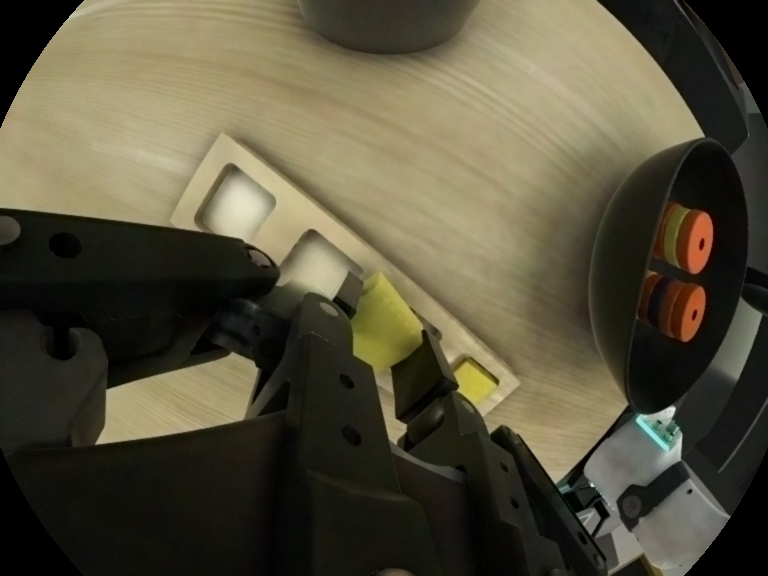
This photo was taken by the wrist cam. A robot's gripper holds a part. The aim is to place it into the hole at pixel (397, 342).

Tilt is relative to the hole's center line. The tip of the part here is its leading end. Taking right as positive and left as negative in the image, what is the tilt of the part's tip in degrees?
6°
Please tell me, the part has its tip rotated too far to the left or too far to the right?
Too far to the right.
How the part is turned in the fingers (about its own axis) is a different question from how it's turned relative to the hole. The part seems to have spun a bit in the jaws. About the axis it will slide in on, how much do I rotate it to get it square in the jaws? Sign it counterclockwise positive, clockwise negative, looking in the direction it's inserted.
14°
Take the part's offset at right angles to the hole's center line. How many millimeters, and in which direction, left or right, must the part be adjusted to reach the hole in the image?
9.7 mm, right
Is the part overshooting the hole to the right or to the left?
left
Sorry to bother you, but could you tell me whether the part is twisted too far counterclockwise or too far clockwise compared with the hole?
Clockwise
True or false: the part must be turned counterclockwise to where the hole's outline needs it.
True
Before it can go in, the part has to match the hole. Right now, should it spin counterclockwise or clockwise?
counterclockwise
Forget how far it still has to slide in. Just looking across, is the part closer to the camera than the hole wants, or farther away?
closer
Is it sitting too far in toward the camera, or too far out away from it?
Too far in toward the camera
